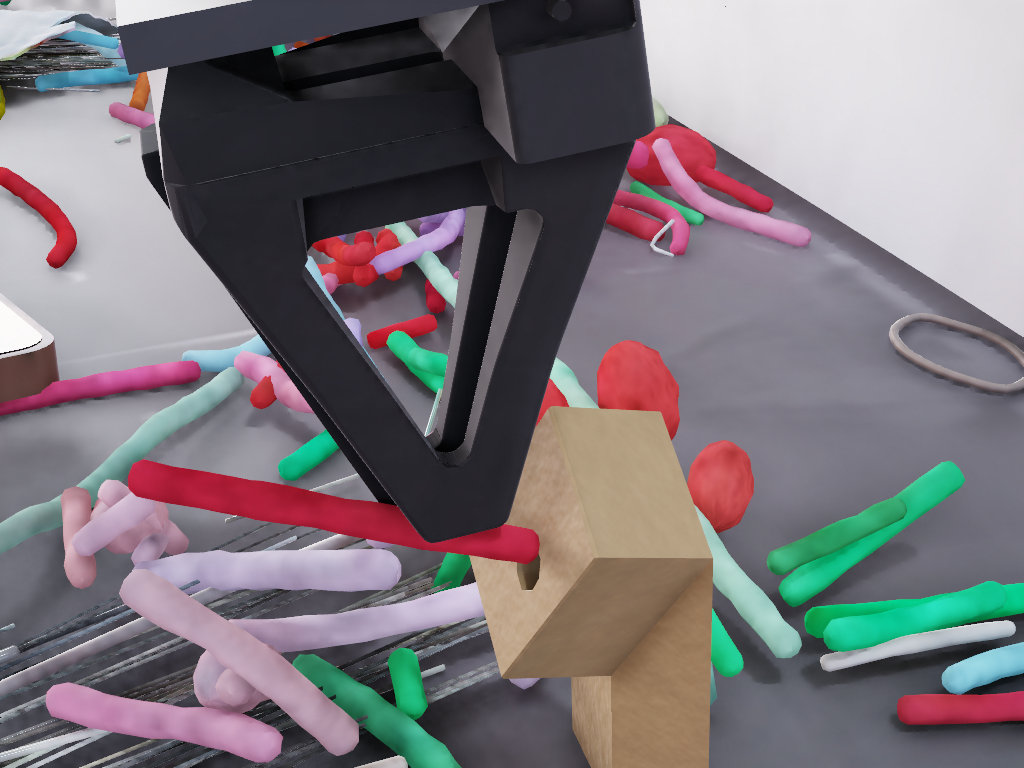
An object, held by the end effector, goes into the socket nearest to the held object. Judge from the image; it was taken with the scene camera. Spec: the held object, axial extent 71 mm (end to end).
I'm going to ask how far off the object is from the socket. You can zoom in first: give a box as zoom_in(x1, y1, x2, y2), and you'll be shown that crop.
zoom_in(360, 440, 600, 680)
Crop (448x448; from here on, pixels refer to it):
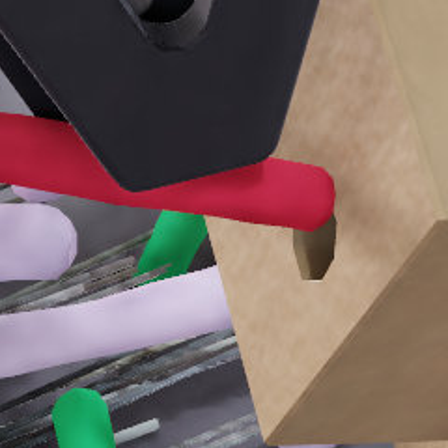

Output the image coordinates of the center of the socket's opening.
[313, 233]

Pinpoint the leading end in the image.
[330, 201]

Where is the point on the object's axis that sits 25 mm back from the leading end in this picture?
[75, 156]

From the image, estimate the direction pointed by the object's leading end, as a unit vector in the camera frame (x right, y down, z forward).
[0.92, 0.20, 0.34]

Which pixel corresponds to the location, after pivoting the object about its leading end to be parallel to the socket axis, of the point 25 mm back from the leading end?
[81, 199]

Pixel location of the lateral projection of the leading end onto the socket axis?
[295, 233]

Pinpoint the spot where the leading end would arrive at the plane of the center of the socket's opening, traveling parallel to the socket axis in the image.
[348, 201]

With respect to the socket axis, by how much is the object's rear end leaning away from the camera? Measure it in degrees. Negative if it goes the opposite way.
5.6

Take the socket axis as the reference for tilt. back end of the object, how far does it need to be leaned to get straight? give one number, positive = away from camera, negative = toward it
-5.6°

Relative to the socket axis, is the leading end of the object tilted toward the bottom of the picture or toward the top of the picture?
down

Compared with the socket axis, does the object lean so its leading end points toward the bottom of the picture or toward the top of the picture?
down

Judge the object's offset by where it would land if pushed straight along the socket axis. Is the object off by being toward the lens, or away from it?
Toward the lens, 7 mm.

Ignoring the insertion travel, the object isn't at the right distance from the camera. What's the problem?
It's too close to the camera.
